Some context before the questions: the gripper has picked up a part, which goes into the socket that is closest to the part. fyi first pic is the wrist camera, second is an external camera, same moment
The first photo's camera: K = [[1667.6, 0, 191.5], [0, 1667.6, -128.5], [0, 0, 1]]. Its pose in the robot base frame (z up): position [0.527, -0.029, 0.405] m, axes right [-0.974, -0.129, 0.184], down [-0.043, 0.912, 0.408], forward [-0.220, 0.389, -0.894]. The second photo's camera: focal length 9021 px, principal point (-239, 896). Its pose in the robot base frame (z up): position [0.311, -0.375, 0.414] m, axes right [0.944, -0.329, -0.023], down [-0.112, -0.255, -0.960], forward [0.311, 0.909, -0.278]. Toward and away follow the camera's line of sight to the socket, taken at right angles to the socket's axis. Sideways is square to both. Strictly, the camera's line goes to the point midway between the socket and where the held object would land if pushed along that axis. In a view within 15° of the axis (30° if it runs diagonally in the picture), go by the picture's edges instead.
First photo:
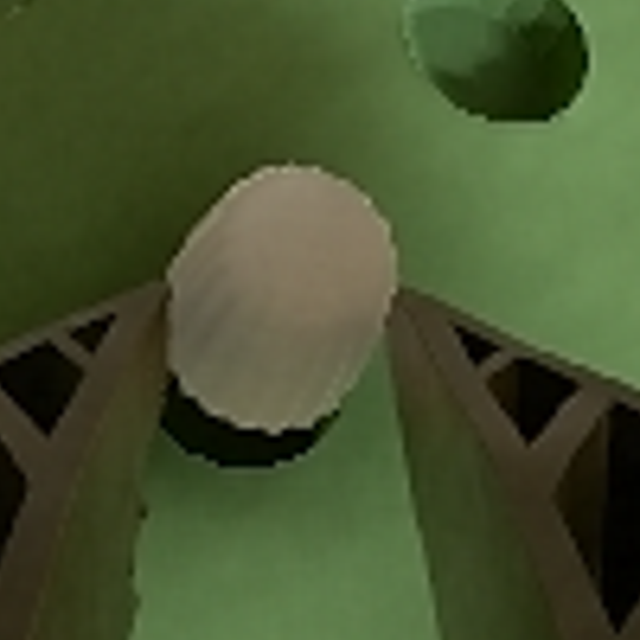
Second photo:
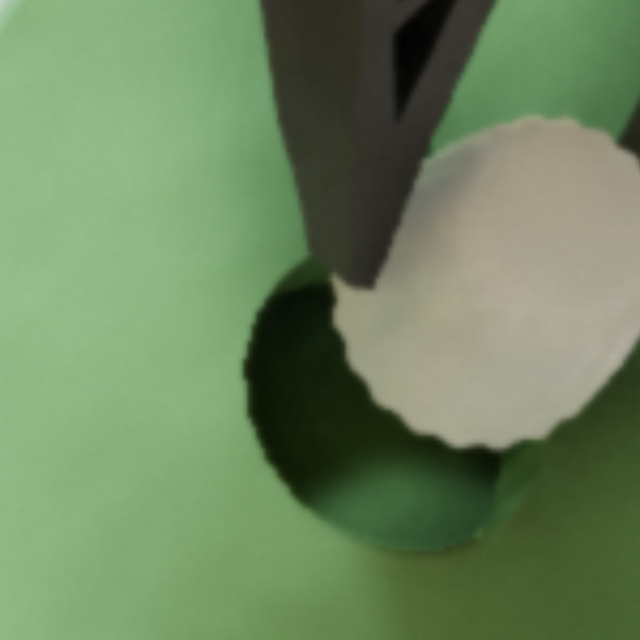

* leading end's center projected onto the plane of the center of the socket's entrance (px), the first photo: (232, 373)
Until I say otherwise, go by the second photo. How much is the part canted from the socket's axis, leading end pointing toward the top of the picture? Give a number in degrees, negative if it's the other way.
1
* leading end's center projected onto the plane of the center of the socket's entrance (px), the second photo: (408, 362)
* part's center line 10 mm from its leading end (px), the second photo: (540, 249)
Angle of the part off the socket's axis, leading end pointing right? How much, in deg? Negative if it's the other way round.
0
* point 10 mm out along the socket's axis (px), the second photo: (467, 334)
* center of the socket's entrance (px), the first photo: (239, 353)
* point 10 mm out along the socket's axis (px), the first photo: (270, 301)
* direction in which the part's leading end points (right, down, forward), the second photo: [-0.28, 0.23, 0.93]
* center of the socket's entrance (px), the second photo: (401, 391)
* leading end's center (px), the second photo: (471, 306)
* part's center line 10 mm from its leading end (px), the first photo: (296, 266)
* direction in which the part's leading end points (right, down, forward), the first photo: [-0.20, 0.61, 0.77]
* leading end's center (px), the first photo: (261, 325)
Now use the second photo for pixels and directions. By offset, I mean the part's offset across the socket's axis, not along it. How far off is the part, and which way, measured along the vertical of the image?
1.7 mm toward the top
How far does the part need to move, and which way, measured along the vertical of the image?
1.7 mm toward the bottom
